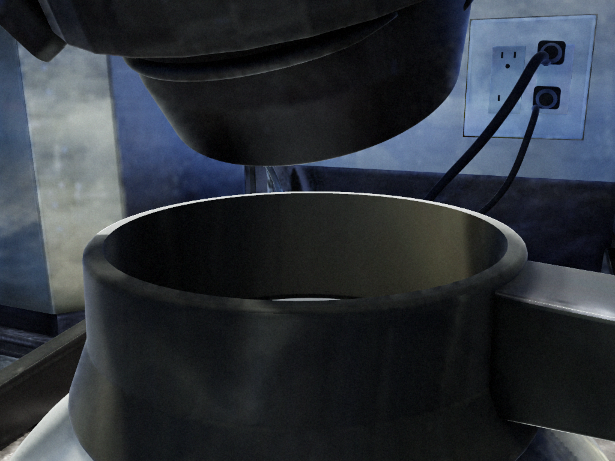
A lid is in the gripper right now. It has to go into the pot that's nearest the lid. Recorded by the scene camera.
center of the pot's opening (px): (305,230)
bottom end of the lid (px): (312,84)
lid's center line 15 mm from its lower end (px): (298,19)
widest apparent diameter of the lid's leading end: 292 px
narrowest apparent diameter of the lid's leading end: 134 px
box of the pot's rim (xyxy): [102, 193, 506, 300]
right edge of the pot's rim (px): (499,228)
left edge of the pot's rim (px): (111,231)
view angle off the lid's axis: 64.0°
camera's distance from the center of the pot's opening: 14.1 cm
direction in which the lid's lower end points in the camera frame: [0.20, 0.75, 0.63]
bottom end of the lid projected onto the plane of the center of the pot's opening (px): (313,229)
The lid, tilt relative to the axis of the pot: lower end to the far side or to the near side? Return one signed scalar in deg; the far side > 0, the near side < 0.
25.7
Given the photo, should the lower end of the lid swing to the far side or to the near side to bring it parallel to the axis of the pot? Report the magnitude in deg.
near side, 25.7°
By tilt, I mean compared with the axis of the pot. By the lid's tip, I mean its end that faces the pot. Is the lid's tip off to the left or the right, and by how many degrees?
The right, 10.9°
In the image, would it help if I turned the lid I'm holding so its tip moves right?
No
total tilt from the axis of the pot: 27.8°
